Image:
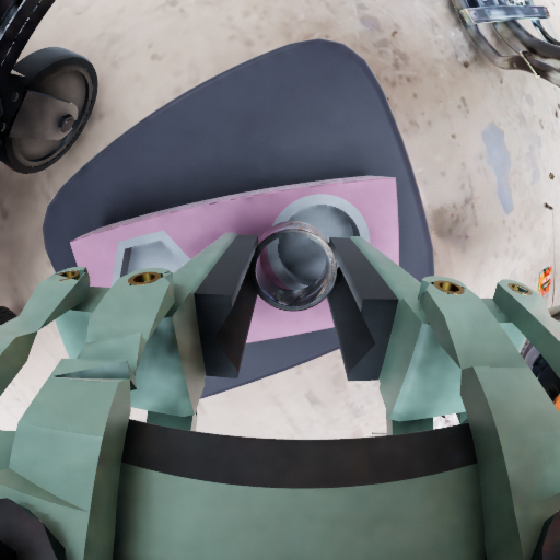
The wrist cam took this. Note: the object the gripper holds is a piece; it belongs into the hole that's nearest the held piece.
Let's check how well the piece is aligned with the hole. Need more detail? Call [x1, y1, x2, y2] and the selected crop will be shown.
[160, 130, 420, 390]
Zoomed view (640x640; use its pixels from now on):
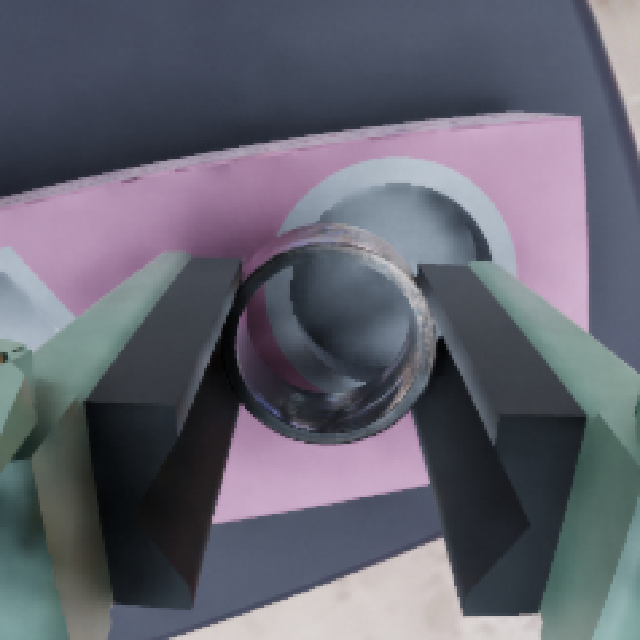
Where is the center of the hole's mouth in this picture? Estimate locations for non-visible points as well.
(396, 288)
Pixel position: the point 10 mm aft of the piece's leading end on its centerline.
(328, 339)
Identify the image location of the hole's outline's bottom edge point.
(391, 385)
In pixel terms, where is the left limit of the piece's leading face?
(232, 316)
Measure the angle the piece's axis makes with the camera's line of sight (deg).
18 degrees
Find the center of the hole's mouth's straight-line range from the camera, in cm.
11.1 cm
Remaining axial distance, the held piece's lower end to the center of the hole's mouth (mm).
3.8 mm
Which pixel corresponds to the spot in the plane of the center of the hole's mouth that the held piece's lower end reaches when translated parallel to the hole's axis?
(325, 310)
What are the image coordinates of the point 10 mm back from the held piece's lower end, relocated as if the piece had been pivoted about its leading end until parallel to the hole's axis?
(337, 338)
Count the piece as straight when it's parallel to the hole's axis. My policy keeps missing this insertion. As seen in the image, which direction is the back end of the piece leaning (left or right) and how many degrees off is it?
Left, 7 degrees
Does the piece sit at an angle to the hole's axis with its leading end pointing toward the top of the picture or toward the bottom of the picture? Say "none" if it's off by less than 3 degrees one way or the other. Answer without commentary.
none
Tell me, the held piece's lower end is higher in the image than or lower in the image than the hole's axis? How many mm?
Lower, 3.5 mm
